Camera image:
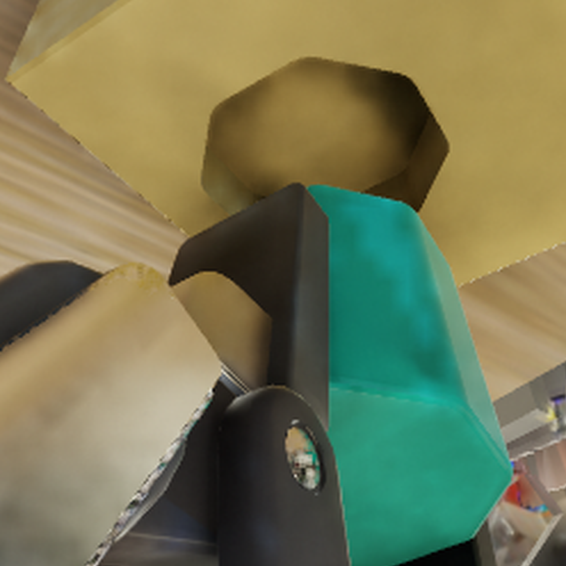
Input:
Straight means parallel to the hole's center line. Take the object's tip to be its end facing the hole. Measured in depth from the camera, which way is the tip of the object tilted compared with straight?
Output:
Away from the camera
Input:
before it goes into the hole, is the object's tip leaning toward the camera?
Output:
no
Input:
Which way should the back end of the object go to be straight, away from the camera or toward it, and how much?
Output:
Away from the camera, 11.8 degrees.
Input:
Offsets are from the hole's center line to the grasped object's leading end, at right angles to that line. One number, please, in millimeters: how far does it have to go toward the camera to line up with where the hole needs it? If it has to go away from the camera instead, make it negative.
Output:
+17.3 mm
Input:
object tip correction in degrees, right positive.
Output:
-3.4
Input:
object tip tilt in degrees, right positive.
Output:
3.4
